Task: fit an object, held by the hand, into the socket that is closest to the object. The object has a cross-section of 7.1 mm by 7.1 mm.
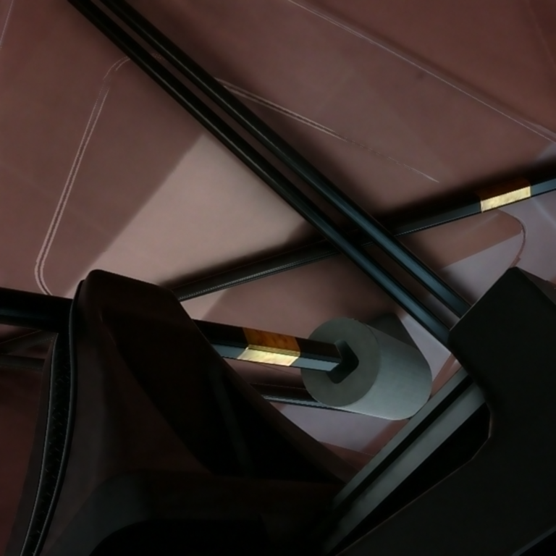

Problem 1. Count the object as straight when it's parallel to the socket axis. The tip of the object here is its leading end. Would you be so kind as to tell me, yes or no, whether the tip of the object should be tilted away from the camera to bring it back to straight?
Yes
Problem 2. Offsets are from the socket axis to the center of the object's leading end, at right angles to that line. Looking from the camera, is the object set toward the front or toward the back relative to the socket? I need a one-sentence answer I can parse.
It is set toward the front.
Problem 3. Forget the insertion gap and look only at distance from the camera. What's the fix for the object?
Move it away from the camera.
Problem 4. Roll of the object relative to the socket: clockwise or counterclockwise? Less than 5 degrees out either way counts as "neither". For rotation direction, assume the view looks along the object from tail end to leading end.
Clockwise
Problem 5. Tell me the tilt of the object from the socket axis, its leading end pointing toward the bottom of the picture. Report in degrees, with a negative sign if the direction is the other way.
-7
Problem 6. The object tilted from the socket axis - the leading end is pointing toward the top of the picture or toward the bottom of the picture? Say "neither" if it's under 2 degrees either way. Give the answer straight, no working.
Up
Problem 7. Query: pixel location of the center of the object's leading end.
(332, 358)
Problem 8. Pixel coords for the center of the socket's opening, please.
(338, 361)
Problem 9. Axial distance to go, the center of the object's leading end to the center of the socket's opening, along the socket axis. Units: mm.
10.0 mm
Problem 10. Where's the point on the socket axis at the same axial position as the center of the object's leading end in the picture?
(323, 356)
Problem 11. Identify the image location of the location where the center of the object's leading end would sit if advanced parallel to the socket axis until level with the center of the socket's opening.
(347, 363)
